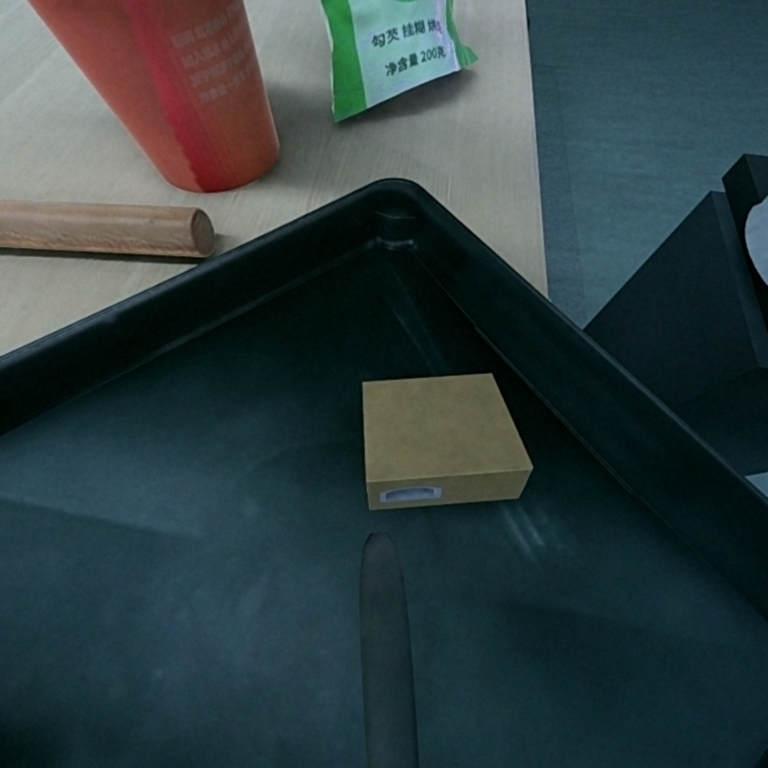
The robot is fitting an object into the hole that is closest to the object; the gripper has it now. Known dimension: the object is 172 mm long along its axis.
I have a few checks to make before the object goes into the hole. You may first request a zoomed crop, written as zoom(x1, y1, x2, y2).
zoom(250, 420, 550, 720)
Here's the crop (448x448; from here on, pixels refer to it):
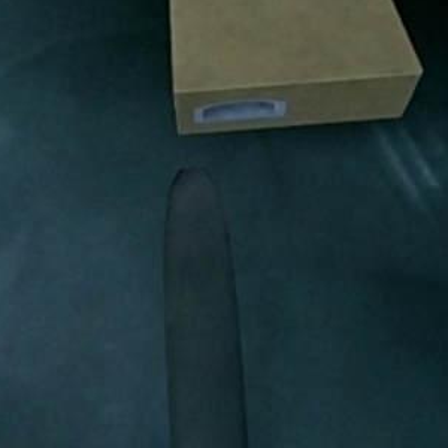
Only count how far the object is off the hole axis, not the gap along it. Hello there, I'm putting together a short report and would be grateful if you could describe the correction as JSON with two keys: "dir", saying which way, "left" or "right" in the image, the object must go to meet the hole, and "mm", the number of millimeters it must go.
{"dir": "right", "mm": 10.3}
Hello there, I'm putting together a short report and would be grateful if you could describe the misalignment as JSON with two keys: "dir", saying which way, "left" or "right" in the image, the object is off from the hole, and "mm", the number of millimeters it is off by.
{"dir": "left", "mm": 10.3}
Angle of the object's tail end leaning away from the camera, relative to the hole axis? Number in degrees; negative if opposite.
-18
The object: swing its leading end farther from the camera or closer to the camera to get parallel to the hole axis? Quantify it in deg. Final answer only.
closer, 18 degrees
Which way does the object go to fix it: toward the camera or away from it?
Toward the camera, 1.7 mm.
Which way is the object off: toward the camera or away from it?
Away from the camera, 1.7 mm.
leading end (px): [192, 171]
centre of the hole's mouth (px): [240, 110]
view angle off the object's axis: 49 degrees
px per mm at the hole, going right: 5.0
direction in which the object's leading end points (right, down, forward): [-0.06, -0.43, 0.90]
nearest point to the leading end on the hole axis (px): [247, 161]
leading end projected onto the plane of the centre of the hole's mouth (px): [189, 119]
